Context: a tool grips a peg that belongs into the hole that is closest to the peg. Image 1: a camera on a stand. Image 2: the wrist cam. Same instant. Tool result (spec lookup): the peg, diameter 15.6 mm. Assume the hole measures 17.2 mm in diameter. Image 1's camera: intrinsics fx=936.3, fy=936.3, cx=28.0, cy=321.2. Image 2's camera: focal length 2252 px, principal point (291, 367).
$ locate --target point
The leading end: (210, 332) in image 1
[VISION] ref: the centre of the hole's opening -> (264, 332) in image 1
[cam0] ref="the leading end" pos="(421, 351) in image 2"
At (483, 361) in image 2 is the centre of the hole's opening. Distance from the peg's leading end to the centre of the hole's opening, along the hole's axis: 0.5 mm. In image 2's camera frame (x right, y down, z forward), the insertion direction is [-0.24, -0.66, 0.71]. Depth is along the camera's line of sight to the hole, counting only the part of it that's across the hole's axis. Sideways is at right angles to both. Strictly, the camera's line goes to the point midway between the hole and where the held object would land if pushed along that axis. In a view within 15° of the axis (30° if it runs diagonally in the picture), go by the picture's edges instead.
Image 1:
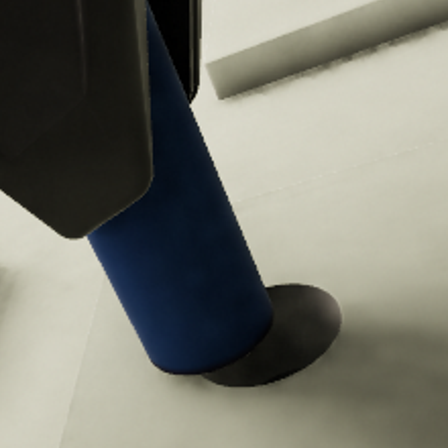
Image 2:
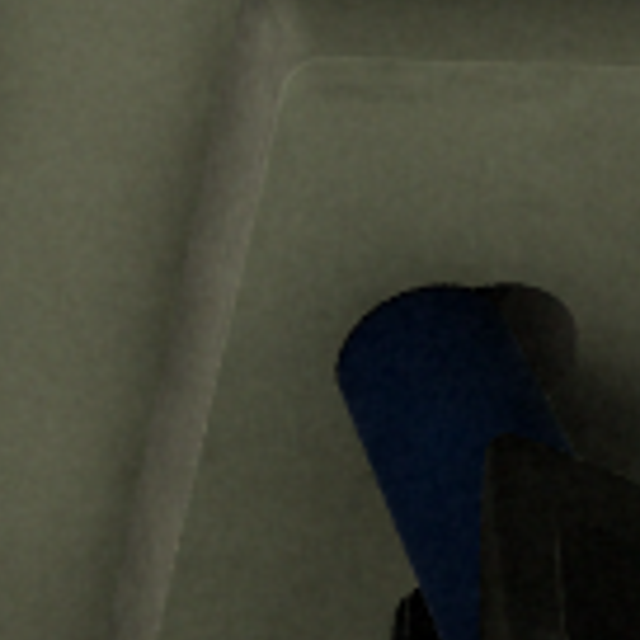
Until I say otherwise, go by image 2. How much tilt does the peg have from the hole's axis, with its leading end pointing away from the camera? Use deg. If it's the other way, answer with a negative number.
0

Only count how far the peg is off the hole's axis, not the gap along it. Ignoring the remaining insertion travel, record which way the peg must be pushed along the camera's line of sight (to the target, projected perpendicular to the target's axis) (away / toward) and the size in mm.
Away, 5 mm

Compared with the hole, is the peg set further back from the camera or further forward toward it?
Further forward

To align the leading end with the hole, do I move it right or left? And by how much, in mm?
right, 5 mm
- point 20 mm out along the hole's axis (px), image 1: (201, 191)
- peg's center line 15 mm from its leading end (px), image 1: (163, 232)
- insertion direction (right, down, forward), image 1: [0.45, 0.74, 0.50]
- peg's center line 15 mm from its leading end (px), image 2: (475, 469)
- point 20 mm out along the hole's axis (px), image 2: (557, 522)
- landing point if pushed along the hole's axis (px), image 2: (420, 347)
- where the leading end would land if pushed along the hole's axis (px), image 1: (211, 335)
